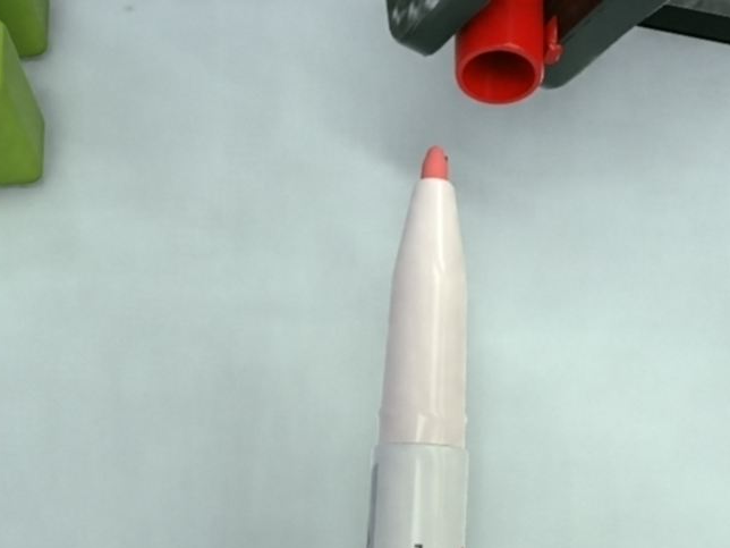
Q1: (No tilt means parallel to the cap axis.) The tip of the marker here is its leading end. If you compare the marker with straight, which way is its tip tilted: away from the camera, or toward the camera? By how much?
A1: Toward the camera, 16.1 degrees

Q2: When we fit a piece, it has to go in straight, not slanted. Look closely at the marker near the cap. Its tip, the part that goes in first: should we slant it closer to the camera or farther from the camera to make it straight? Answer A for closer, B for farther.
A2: B

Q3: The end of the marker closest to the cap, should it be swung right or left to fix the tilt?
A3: It should be swung left.

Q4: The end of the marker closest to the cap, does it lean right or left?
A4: It leans right.

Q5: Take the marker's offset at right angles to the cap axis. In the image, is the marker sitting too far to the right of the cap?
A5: No

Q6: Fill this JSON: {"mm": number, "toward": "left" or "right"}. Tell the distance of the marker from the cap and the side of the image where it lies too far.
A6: {"mm": 7, "toward": "left"}

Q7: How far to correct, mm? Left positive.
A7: -7 mm

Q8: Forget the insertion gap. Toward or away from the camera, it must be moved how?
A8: Away from the camera
